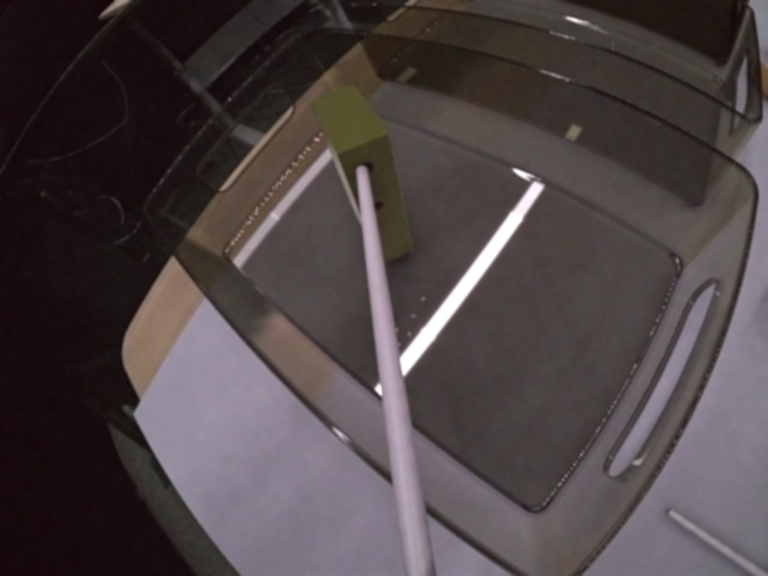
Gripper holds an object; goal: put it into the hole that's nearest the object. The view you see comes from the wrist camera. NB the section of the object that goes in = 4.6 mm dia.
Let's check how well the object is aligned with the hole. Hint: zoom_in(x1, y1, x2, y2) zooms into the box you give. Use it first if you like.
zoom_in(330, 140, 430, 240)
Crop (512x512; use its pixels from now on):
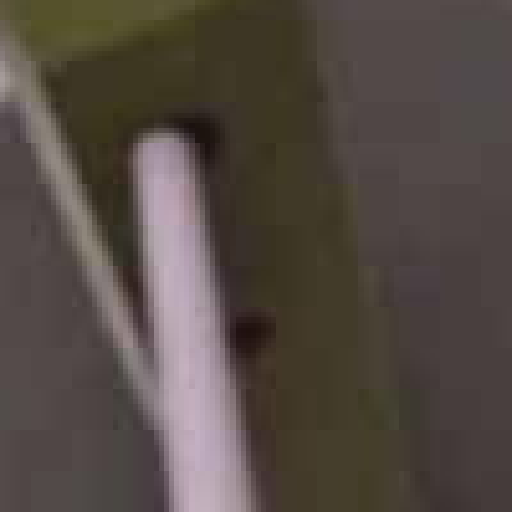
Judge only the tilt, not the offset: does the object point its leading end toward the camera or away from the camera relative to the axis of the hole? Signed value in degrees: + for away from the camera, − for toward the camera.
10.1
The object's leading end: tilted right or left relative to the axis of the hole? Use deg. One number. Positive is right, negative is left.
12.4
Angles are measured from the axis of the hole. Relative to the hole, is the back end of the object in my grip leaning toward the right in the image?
No
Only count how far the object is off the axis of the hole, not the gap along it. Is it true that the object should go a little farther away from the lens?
Yes
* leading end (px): (162, 148)
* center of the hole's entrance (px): (183, 150)
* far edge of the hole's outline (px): (198, 176)
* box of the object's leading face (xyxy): [133, 124, 192, 171]
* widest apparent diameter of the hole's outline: 90 px
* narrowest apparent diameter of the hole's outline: 61 px
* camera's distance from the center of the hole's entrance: 13.6 cm
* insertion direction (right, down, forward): [-0.38, -0.82, 0.43]
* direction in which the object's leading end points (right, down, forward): [-0.13, -0.83, 0.55]
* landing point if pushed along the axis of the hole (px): (155, 135)
